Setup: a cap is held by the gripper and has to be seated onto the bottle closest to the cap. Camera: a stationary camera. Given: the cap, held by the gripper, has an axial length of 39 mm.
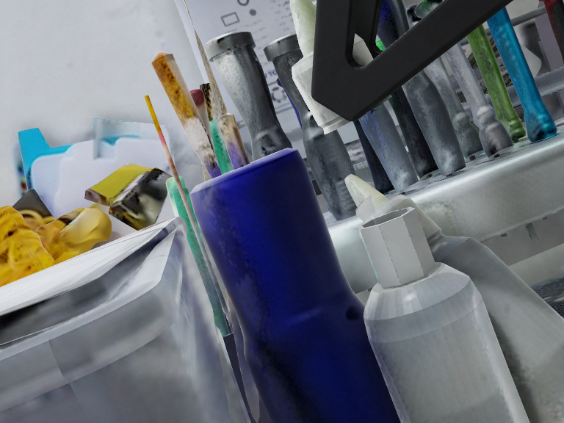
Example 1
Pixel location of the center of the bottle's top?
(385, 218)
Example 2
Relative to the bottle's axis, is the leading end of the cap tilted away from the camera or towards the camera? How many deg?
3.9° away
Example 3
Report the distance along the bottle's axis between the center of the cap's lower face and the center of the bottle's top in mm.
31.0 mm
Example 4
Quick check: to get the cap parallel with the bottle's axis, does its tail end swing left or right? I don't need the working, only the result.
Right
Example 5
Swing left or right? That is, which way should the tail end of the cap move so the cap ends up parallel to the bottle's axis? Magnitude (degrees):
8.0° right
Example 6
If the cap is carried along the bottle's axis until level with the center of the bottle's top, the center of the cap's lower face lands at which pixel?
(394, 213)
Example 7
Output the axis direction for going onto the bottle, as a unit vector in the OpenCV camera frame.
[0.36, 0.93, 0.08]
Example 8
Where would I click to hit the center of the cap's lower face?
(357, 115)
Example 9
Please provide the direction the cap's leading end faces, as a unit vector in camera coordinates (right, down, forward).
[0.49, 0.86, 0.13]
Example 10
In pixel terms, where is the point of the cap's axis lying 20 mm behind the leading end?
(324, 54)
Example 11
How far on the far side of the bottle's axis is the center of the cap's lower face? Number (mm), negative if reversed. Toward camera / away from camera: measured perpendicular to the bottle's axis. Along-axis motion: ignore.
+3.0
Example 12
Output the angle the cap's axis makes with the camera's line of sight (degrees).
86.5
